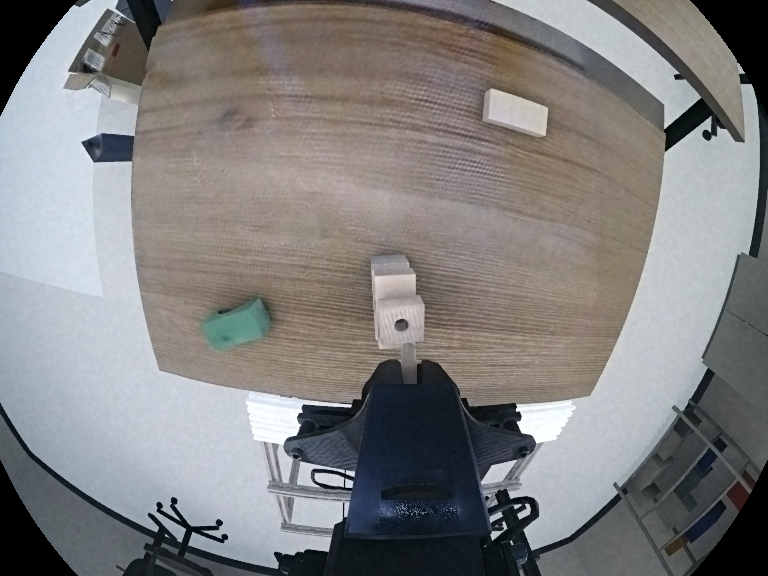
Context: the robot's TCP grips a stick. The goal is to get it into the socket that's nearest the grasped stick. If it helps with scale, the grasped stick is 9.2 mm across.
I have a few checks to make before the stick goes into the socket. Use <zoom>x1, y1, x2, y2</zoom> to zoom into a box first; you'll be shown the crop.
<zoom>340, 300, 440, 400</zoom>
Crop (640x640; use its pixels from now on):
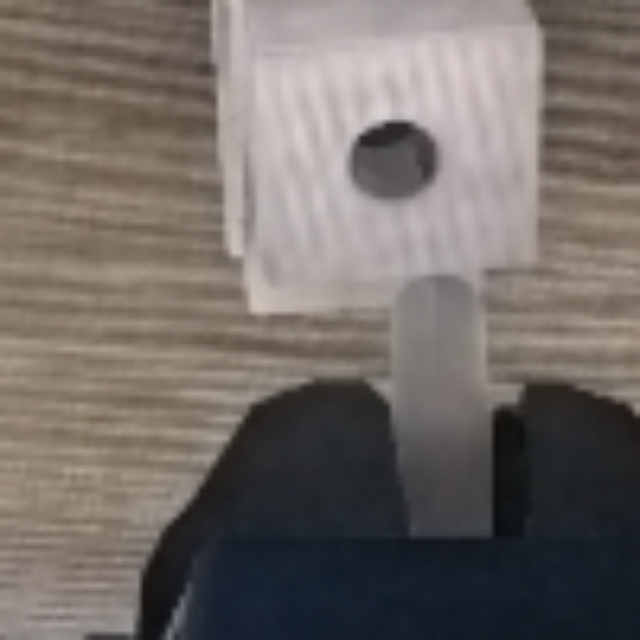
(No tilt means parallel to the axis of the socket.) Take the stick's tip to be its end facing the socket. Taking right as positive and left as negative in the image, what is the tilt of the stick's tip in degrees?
7°
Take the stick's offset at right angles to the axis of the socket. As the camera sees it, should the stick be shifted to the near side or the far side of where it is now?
the near side
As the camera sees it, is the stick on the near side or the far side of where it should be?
the far side
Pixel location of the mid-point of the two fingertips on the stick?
[441, 479]
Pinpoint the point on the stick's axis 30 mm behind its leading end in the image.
[443, 496]
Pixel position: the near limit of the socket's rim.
[383, 124]
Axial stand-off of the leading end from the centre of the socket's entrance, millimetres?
16.0 mm
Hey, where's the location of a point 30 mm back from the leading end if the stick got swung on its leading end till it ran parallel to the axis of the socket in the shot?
[486, 492]
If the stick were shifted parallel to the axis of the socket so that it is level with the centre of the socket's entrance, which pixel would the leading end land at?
[416, 231]
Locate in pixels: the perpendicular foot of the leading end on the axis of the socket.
[414, 239]
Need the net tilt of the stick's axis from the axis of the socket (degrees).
7 degrees
